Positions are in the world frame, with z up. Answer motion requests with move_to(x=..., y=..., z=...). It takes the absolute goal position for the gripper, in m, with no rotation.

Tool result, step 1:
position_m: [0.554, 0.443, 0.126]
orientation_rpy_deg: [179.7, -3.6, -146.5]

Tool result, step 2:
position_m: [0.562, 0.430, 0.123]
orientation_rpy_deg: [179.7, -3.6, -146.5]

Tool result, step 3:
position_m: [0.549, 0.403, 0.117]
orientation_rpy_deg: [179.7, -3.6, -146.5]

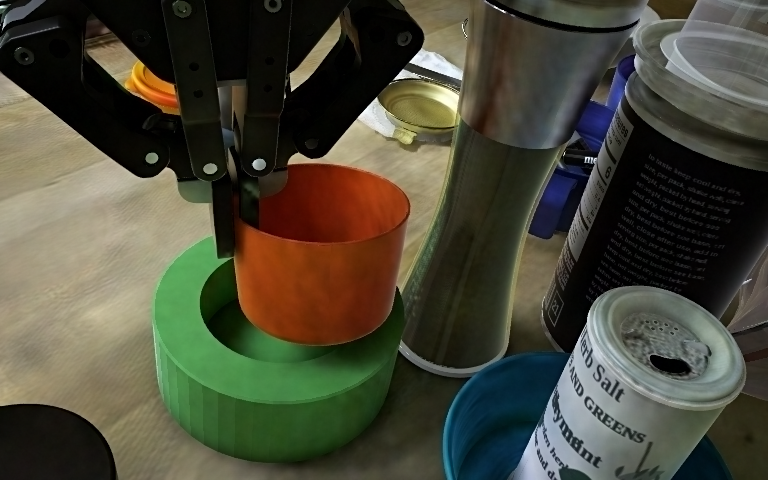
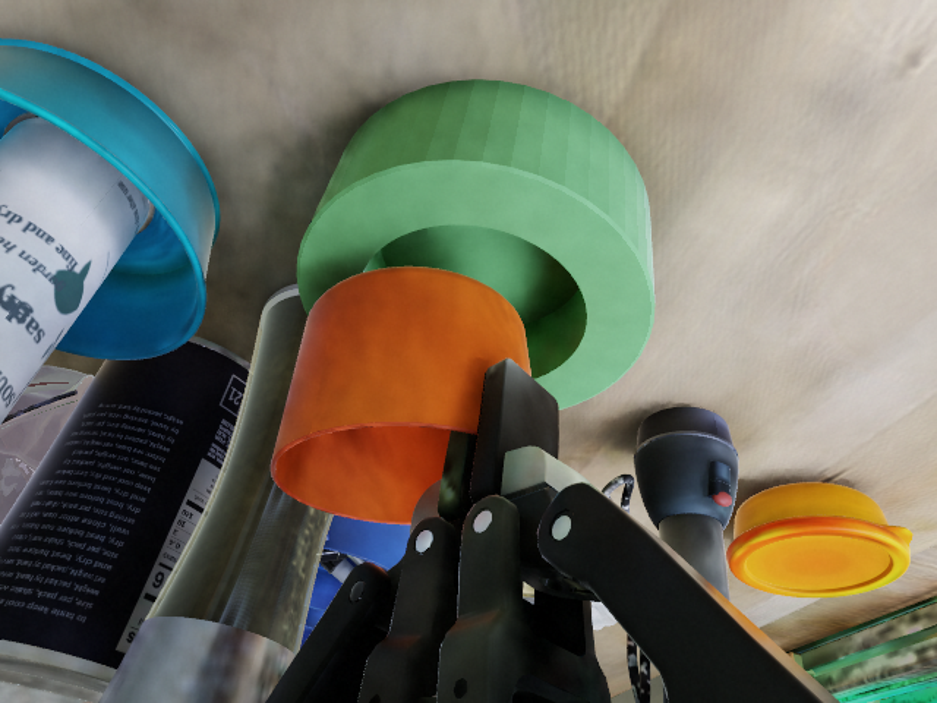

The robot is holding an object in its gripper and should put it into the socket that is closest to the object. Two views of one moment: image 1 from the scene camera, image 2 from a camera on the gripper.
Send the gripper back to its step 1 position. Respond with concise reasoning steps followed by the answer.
Now at [0.549, 0.403, 0.117]
Move by [0.005, 0.040, 0.009]
x: 0.549 + 0.005 = 0.554
y: 0.403 + 0.040 = 0.443
z: 0.117 + 0.009 = 0.126
Answer: move_to(x=0.554, y=0.443, z=0.126)
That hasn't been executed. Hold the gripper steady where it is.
move_to(x=0.549, y=0.403, z=0.117)
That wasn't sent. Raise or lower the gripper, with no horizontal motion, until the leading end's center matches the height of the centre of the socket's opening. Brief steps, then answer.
Now at [0.549, 0.403, 0.117]
Move by [0.000, 0.000, -0.006]
x: 0.549 + 0.000 = 0.549
y: 0.403 + 0.000 = 0.403
z: 0.117 - 0.006 = 0.111
Answer: move_to(x=0.549, y=0.403, z=0.111)
